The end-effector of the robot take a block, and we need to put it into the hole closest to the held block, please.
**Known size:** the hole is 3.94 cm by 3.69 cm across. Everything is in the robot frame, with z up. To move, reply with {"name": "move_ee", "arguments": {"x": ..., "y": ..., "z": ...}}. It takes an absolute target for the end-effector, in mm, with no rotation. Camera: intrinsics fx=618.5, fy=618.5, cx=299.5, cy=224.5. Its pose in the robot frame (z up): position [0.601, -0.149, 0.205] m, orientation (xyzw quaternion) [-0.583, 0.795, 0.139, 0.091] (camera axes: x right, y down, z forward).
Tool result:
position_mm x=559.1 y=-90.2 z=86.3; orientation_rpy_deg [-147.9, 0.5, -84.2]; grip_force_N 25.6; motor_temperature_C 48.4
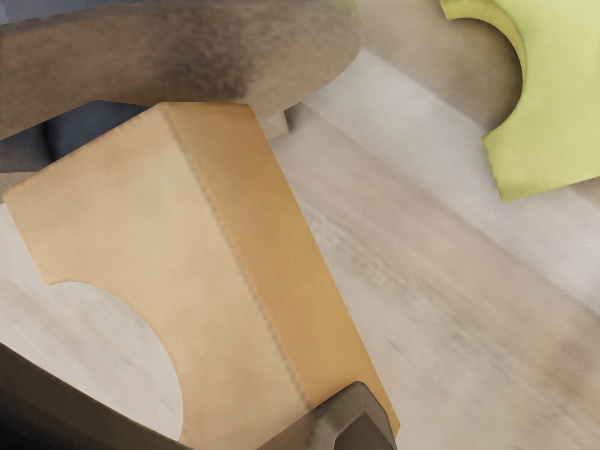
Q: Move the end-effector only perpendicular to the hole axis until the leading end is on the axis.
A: {"name": "move_ee", "arguments": {"x": 559.1, "y": -79.7, "z": 90.1}}
